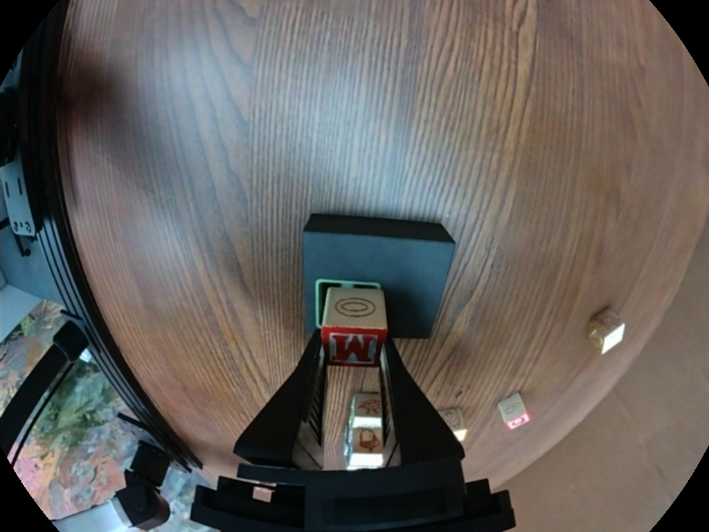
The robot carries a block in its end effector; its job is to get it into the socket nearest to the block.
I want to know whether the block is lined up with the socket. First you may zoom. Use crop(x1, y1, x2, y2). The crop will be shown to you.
crop(280, 230, 420, 370)
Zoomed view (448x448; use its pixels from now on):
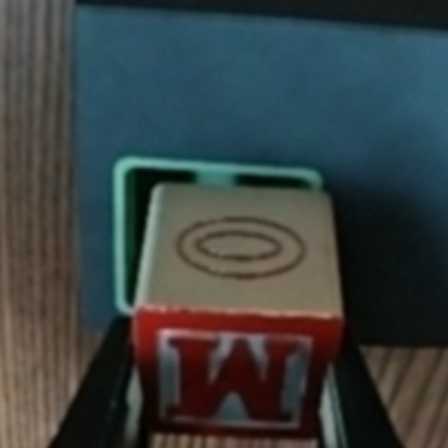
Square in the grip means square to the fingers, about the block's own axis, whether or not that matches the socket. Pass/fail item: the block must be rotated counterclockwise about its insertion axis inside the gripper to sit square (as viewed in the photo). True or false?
True
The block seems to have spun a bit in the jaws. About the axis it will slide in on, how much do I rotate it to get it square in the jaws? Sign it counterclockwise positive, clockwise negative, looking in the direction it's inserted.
4°
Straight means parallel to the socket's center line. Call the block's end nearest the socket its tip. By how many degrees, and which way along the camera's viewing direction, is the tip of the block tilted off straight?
4° toward the camera
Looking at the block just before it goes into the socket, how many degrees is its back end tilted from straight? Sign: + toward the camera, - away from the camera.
-4°
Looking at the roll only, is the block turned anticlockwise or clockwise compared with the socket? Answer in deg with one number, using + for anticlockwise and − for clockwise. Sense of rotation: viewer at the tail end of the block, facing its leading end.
1
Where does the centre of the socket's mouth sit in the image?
[213, 247]
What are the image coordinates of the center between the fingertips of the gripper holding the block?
[232, 344]
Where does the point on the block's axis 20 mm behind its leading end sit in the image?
[236, 334]
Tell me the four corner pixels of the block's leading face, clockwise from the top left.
[153, 179], [332, 188], [314, 314], [155, 306]
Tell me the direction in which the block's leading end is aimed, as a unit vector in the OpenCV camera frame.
[0.02, -0.54, 0.84]
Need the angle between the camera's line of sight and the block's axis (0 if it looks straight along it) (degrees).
42°
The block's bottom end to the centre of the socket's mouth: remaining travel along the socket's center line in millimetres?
1.2 mm
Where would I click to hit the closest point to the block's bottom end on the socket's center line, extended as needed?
[213, 251]
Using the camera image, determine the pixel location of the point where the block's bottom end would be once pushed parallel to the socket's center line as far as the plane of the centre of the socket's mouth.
[239, 247]
